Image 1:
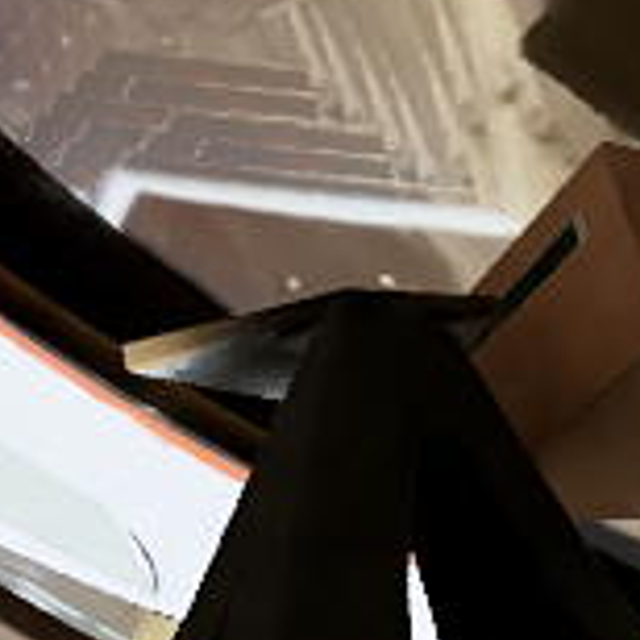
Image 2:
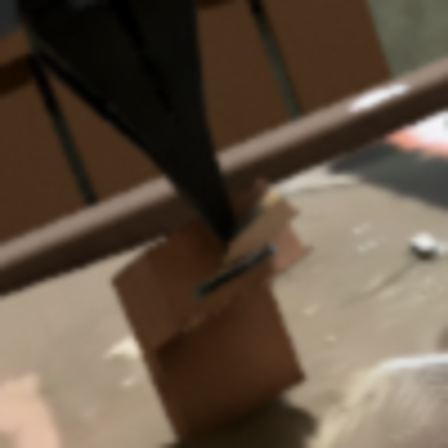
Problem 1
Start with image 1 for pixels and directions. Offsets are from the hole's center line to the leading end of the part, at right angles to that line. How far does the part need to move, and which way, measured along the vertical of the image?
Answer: 5.8 mm toward the top
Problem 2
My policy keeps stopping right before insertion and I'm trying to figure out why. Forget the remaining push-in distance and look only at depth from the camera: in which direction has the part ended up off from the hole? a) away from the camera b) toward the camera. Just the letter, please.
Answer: a
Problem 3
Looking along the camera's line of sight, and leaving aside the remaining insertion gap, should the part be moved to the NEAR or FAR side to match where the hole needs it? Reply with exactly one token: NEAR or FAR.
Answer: NEAR
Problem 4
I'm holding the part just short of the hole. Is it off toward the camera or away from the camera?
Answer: It's off away from the camera.
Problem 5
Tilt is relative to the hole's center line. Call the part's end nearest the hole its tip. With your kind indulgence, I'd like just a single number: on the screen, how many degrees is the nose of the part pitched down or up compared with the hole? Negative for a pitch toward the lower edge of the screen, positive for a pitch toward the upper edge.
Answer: +10°
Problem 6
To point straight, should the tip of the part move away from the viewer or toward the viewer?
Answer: toward
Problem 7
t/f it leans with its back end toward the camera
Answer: true
